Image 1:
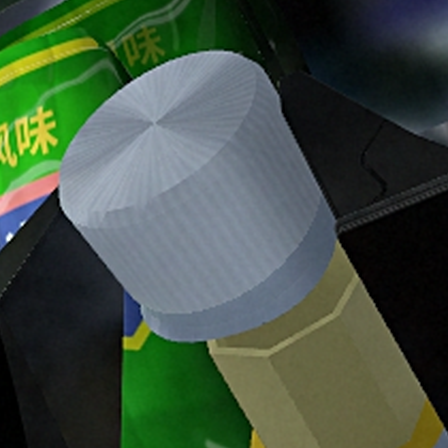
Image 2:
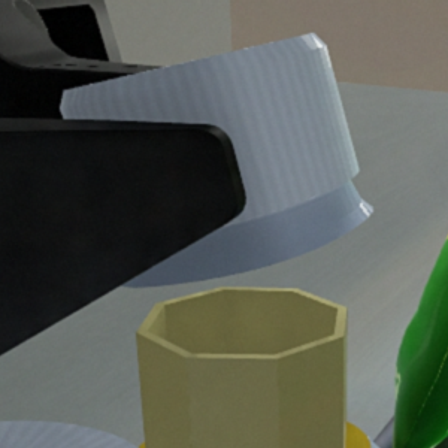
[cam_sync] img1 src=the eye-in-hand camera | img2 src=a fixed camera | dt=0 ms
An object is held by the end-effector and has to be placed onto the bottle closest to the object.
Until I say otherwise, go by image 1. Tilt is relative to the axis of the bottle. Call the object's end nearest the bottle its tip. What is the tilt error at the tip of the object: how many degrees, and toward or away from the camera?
15° away from the camera

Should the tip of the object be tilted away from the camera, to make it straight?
No

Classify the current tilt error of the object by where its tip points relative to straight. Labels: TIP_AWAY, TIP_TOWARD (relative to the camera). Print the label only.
TIP_AWAY

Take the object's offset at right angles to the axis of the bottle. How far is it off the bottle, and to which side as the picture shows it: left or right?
3 mm to the left
